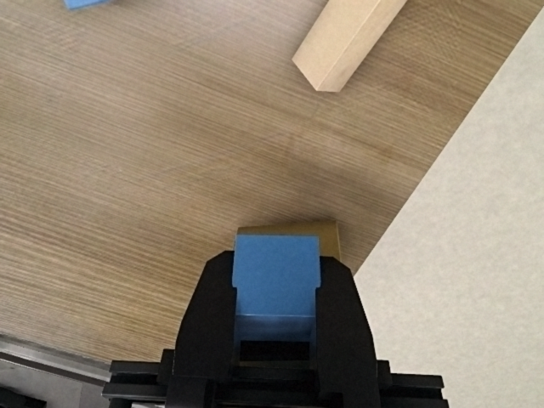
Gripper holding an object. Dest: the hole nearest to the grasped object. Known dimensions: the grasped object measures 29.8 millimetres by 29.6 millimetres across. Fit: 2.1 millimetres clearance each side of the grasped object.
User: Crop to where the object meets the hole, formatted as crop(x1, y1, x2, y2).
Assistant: crop(200, 188, 420, 408)
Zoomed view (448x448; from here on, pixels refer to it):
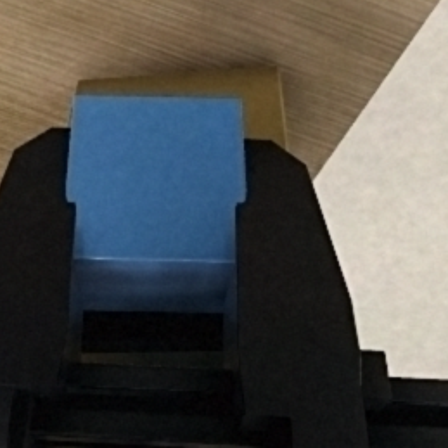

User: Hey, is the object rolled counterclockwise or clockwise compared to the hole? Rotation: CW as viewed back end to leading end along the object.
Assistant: Counterclockwise

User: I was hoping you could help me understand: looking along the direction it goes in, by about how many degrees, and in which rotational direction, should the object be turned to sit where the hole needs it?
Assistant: 2° clockwise

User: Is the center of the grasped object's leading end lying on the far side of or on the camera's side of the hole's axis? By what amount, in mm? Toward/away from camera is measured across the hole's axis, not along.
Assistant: Camera's side, 1.1 mm

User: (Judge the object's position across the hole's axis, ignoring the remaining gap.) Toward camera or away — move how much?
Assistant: 1.1 mm away from the camera.

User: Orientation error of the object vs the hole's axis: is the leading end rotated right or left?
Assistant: Left

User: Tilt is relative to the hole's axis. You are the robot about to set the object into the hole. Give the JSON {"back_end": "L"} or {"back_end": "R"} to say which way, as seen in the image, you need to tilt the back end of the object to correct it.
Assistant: {"back_end": "L"}

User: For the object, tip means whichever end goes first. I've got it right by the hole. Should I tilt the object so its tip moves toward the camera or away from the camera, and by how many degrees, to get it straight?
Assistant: Tip toward the camera, 24°

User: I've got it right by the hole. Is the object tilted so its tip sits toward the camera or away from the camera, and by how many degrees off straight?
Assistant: Tip away from the camera, 24°
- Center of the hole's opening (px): (143, 268)
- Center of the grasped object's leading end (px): (154, 235)
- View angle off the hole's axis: 41°
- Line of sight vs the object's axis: 20°
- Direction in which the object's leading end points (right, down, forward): [0.00, 0.57, 0.82]
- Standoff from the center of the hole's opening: 9.7 mm
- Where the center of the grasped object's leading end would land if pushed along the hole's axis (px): (161, 268)
